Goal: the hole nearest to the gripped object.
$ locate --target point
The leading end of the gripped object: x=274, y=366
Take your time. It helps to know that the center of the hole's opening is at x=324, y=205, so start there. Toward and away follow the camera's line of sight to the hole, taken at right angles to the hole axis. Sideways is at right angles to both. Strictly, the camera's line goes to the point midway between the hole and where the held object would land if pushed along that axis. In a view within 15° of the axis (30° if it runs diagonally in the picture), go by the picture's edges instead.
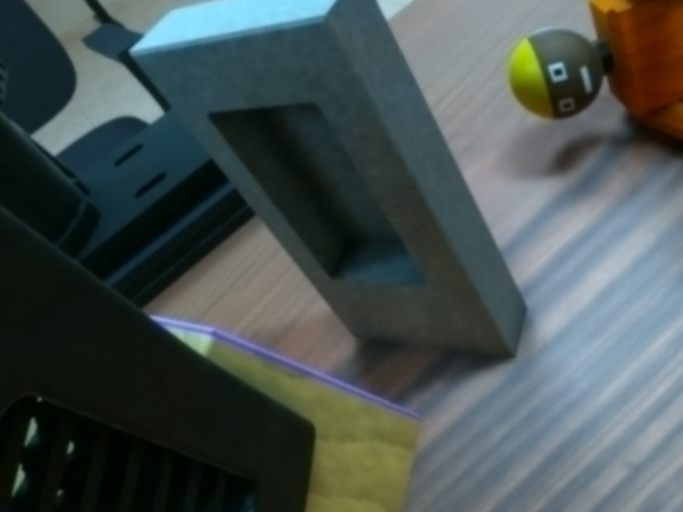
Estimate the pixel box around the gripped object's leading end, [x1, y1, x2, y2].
[82, 301, 425, 416]
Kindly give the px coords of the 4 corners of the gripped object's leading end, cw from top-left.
x=82, y=301, x=215, y=328, x=425, y=416, x=309, y=388
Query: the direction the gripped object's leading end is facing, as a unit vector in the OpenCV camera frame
[0.25, -0.85, 0.47]
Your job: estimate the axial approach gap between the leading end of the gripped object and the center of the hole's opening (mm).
43.4 mm
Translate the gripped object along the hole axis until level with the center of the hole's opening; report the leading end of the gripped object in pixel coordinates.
x=364, y=190
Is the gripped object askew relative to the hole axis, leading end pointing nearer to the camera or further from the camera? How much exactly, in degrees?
nearer, 13°
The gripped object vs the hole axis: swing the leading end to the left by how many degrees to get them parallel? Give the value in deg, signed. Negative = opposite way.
-9
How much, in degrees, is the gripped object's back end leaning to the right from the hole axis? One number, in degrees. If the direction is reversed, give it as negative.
9
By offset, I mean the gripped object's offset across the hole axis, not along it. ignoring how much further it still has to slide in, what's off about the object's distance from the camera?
it's too close
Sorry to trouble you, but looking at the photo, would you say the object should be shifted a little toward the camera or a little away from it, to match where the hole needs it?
away
